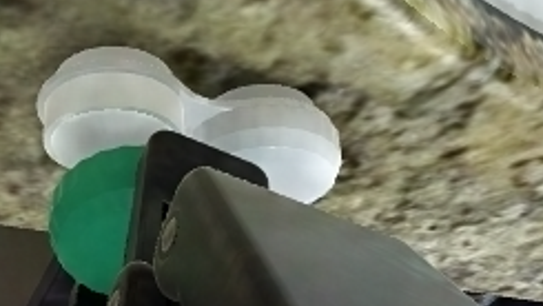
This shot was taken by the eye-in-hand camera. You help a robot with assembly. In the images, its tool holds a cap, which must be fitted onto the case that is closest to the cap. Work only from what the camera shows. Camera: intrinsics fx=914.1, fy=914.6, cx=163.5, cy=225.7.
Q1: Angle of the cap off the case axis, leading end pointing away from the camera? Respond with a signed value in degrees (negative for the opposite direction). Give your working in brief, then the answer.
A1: If it were straight, the cap would be seen about 63° from end-on
It's seen about 45° from end-on
Its tail end leans 63 - 45 = 18° closer to the camera, so its leading end points farther from the camera
Final answer: 18
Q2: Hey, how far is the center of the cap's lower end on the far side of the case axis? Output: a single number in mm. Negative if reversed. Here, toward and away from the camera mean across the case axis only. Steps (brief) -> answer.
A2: Leading end at [138, 210], case at [114, 144]
Gap along the axis ≈ 15.7 mm
Pushed straight on, it lands at [137, 135]
Its miss has a component of 8.7 px closer to the camera
Scale that way ≈ 2.73 px/mm
Offset = 8.7 / 2.73 = 3.2 mm
Final answer: -3.2
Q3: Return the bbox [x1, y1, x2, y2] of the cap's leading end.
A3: [49, 143, 226, 269]
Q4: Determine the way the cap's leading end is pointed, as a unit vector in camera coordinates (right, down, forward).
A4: [-0.04, -0.72, 0.70]
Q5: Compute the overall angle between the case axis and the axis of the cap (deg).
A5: 19 degrees
